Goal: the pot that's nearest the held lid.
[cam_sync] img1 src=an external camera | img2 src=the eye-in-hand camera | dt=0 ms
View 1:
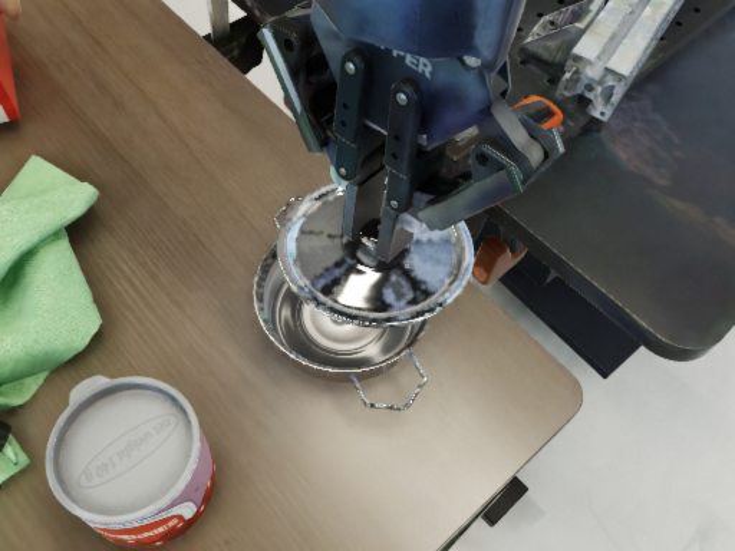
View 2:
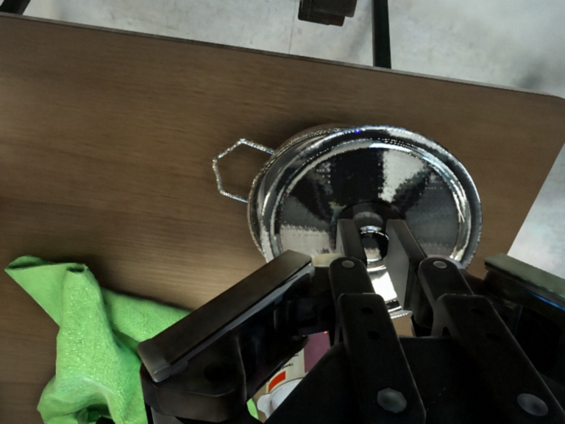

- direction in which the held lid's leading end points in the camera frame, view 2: [0.08, -0.41, 0.91]
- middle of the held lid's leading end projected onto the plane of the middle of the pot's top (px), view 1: (371, 284)
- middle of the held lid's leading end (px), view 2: (366, 232)
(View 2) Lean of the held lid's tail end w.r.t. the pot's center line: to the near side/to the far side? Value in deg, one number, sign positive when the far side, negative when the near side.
-5.8
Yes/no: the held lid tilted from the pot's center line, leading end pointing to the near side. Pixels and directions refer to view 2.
no
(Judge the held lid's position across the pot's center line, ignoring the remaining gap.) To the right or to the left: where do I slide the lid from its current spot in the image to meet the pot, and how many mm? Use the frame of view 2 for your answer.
To the left, 12.3 mm
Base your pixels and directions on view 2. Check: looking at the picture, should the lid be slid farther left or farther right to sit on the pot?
Farther left
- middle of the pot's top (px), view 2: (336, 215)
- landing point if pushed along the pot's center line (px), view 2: (354, 197)
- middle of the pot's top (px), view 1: (345, 287)
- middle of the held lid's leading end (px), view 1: (375, 247)
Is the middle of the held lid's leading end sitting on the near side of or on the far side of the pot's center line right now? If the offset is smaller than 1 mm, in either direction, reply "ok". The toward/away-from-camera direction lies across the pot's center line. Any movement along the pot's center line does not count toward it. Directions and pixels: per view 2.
near side
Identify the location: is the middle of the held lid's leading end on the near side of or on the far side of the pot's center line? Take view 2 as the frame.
near side
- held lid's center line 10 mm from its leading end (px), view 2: (369, 243)
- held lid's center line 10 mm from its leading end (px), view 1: (376, 234)
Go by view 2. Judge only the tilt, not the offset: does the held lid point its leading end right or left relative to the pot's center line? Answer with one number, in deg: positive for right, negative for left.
2.5
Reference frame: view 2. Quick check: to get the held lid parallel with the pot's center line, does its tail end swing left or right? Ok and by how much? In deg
2.5° right
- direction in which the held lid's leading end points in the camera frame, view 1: [-0.05, 0.62, 0.79]
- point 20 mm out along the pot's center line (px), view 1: (346, 268)
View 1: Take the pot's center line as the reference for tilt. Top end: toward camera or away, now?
away
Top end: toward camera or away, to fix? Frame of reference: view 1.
toward
